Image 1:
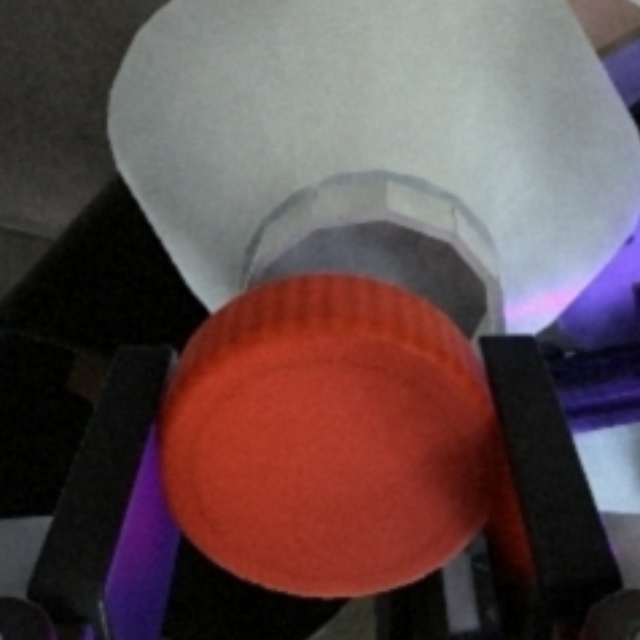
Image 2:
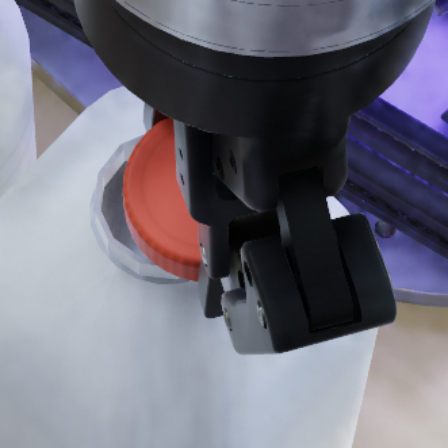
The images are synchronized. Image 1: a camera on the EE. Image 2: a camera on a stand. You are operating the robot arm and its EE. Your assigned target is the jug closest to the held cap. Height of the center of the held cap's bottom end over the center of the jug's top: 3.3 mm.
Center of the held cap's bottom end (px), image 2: (209, 204)
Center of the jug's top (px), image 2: (166, 197)
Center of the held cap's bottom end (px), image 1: (328, 406)
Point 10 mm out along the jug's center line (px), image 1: (369, 382)
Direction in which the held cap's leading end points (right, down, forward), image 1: [0.03, -0.41, 0.91]
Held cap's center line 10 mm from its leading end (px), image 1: (327, 459)
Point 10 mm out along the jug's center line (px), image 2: (167, 183)
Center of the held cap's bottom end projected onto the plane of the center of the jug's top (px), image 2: (209, 209)
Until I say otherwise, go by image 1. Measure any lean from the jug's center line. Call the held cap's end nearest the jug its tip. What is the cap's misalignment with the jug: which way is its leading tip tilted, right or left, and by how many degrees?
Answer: Left, 3.0 degrees
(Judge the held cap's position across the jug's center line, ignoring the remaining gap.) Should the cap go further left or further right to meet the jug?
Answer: right
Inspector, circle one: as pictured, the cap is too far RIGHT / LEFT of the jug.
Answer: Left
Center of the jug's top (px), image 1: (371, 334)
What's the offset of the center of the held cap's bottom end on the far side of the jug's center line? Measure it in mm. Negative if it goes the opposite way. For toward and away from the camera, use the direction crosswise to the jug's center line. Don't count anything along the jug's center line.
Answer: 9.2
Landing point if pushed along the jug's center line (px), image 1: (330, 390)
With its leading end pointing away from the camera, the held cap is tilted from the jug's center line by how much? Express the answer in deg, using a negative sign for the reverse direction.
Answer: 1.0
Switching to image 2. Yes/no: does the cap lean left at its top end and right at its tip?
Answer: yes
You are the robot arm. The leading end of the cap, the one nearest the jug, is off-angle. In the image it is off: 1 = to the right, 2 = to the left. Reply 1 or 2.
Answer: 1
